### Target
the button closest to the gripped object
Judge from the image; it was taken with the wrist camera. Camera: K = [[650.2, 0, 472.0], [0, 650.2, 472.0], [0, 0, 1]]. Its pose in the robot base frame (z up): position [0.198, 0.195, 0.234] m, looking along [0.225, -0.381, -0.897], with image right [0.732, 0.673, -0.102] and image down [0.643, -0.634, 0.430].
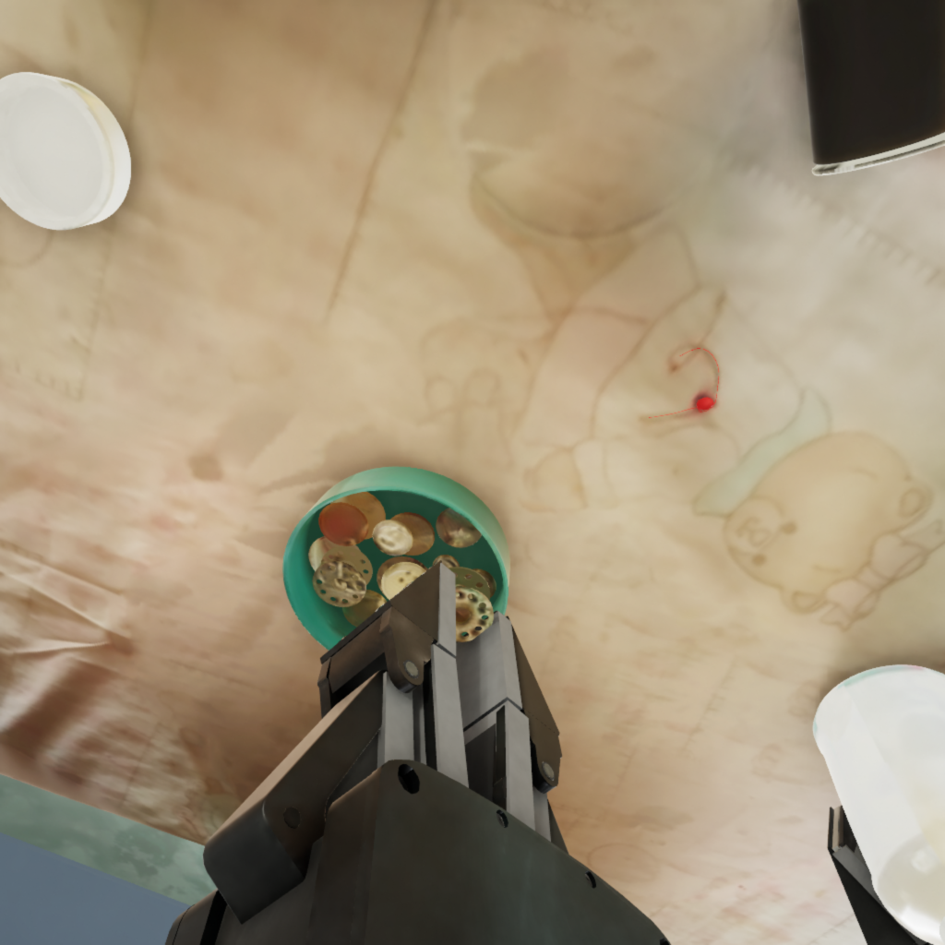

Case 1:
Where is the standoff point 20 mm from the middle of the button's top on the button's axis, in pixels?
(452, 557)
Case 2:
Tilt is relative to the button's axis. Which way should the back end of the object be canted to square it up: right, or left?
It should be canted left.
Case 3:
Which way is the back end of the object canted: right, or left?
It's canted right.
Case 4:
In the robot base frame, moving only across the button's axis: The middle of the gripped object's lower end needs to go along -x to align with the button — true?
Yes
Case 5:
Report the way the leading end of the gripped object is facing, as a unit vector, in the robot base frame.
[-0.10, -0.09, -0.99]
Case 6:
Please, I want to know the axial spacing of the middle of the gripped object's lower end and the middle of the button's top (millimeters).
39.9 mm
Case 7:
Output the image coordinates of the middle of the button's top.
(458, 528)
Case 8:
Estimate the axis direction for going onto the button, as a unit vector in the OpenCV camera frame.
[0.10, -0.43, 0.90]
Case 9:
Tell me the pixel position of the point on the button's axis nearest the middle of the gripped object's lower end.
(443, 591)
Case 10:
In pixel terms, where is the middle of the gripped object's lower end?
(458, 593)
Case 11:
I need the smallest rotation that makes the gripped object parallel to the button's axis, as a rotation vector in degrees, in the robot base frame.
[5, -6, 0]
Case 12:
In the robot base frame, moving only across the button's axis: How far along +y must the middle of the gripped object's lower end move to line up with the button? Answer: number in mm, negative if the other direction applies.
-3.0
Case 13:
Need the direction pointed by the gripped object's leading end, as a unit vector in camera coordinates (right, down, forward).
[-0.03, -0.44, 0.90]
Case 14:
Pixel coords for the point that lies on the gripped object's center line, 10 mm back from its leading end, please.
(458, 613)
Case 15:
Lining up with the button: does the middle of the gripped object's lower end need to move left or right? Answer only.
Left
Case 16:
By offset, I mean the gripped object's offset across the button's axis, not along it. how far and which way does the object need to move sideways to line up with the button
4.7 mm left
